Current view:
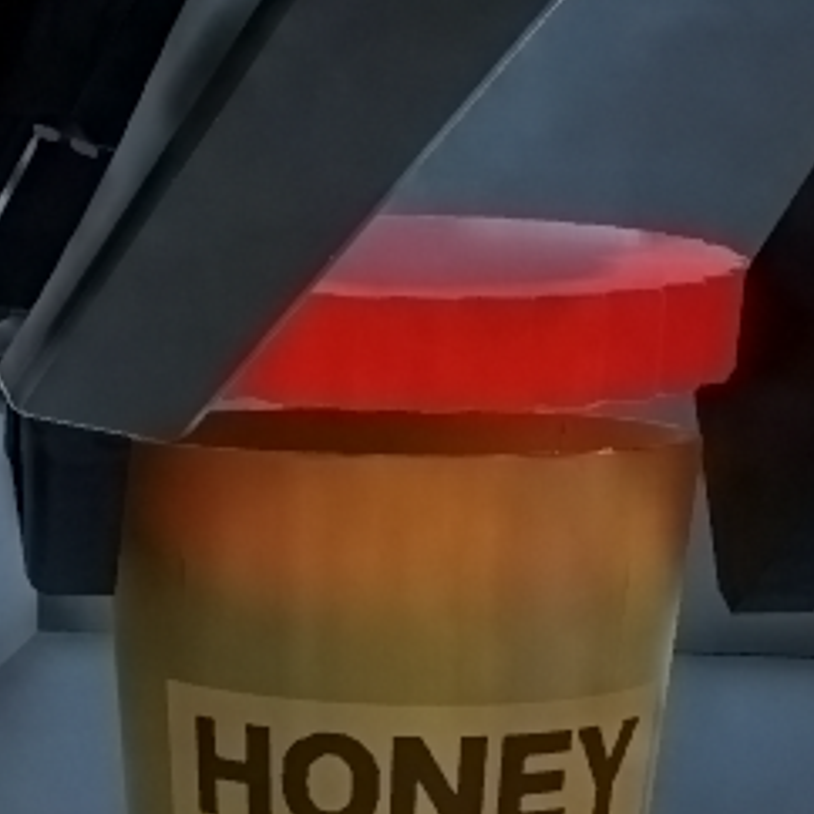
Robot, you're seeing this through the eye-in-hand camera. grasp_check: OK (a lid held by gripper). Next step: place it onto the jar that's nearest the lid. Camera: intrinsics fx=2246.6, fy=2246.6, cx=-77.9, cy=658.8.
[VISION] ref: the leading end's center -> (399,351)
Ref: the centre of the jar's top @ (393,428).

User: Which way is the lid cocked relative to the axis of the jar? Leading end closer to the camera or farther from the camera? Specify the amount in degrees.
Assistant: farther, 7°
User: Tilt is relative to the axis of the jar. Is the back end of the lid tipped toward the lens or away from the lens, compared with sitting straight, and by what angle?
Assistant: Toward the lens, 7°
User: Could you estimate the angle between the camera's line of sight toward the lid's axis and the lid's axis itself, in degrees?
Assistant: 80°
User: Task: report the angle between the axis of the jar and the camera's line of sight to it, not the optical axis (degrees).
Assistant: 85°
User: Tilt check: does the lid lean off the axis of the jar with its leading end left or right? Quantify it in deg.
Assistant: left, 1°
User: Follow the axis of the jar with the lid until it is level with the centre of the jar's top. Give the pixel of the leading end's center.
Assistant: (397,425)
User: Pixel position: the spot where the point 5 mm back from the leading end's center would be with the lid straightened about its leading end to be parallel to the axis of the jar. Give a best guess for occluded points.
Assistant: (401,285)
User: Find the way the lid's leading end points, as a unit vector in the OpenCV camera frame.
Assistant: [0.01, 0.95, 0.30]
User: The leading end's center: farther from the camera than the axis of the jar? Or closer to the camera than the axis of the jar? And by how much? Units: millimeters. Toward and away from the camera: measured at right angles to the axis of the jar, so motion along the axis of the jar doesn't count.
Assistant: Can't tell exactly from this view: somewhere between 8 mm closer and 5 mm farther. A closer look or another angle would help.
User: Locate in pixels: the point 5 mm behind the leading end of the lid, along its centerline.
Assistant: (403,286)
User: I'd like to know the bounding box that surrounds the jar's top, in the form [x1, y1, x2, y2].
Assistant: [99, 406, 705, 456]
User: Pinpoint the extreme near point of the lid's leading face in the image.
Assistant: (396,414)
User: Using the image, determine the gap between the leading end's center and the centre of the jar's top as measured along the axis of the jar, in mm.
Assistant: 6 mm
